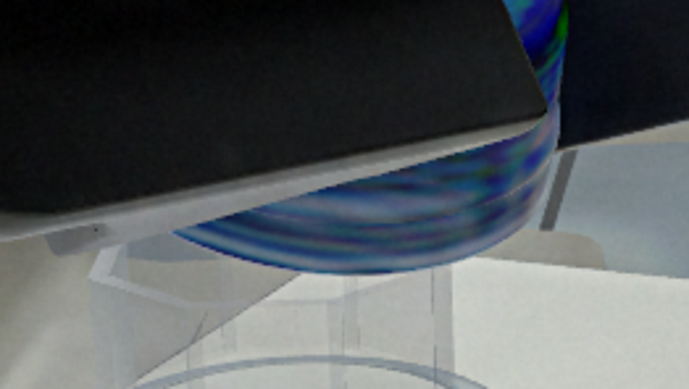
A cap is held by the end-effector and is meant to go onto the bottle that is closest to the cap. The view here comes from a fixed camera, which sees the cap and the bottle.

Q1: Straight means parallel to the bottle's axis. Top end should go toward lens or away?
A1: away

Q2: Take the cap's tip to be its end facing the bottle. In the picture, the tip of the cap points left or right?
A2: left

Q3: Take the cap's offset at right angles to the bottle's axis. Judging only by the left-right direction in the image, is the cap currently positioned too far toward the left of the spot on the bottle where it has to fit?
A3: No

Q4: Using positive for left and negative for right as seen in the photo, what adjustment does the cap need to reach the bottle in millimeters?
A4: +4 mm

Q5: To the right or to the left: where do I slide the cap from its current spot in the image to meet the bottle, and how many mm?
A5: To the left, 4 mm
